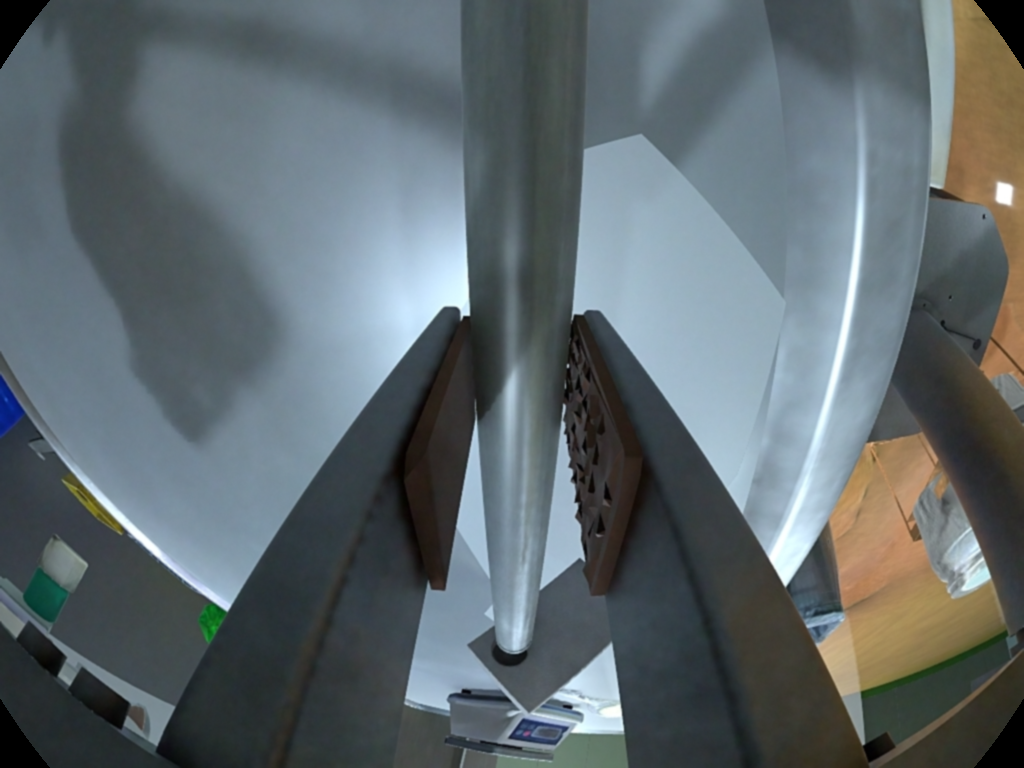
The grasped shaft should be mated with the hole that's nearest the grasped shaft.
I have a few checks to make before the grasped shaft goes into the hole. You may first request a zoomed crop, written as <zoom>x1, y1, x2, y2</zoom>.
<zoom>460, 580, 570, 690</zoom>
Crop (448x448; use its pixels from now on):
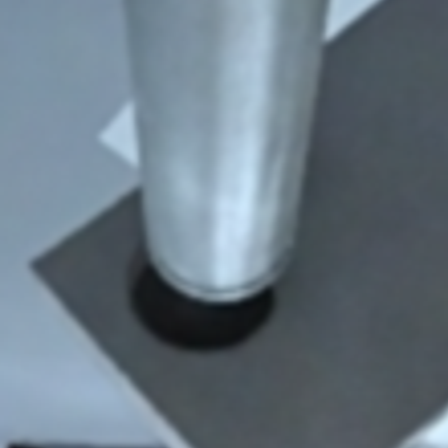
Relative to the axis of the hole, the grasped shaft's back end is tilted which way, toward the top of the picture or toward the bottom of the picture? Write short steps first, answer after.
Leading end at [219, 236]
50 mm back along its center line: [222, 106]
If it were straight, that would be at [224, 117]
The difference has a component of 11.0 px toward the top of the picture
At about 8.37 px/mm, that's 11.0 / 8.37 = 1.3 mm
Its back end leans asin(1.3 / 50) = 1° that way, so its leading end points toward the bottom of the picture
Answer: up
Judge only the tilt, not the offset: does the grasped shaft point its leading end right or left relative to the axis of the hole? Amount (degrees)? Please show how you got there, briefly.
Leading end at [219, 236]
50 mm back along its center line: [222, 106]
If it were straight, that would be at [224, 117]
The difference has a component of 1.7 px left
At about 9.34 px/mm, that's 1.7 / 9.34 = 0.2 mm
Its back end leans asin(0.2 / 50) = 0° that way
Answer: 0°
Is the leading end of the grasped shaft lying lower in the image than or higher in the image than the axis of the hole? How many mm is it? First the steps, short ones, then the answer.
Leading end at [219, 236], hole at [202, 282]
Gap along the axis ≈ 19.6 mm
Pushed straight in, it lands at [218, 270]
Its miss has a component of 11.5 px toward the top of the picture
Scale that way ≈ 6.39 px/mm
Offset = 11.5 / 6.39 = 1.8 mm
Answer: higher, 1.8 mm
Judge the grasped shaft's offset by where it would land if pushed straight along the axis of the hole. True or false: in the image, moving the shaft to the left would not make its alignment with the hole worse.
True
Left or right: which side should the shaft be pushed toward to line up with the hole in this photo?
left
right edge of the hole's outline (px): [279, 281]
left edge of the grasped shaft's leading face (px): [146, 235]
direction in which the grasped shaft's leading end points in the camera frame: [0.00, 0.79, 0.61]
